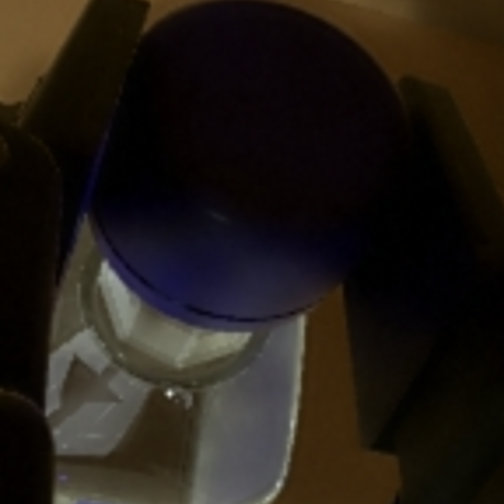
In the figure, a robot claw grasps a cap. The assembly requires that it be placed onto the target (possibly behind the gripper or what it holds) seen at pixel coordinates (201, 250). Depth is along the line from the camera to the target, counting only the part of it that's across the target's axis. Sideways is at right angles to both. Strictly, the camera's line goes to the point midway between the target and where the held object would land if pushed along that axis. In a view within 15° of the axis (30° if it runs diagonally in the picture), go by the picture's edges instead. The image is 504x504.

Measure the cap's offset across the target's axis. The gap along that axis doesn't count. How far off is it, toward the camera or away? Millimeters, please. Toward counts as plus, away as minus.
+5.6 mm
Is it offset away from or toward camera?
Toward
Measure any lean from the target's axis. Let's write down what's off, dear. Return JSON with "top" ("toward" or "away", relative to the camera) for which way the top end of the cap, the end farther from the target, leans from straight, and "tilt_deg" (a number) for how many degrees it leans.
{"top": "away", "tilt_deg": 5.1}
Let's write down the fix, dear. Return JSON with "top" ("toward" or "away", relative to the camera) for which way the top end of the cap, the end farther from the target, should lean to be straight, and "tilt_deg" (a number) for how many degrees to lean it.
{"top": "toward", "tilt_deg": 5.1}
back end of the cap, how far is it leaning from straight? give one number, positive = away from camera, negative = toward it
+5.1°
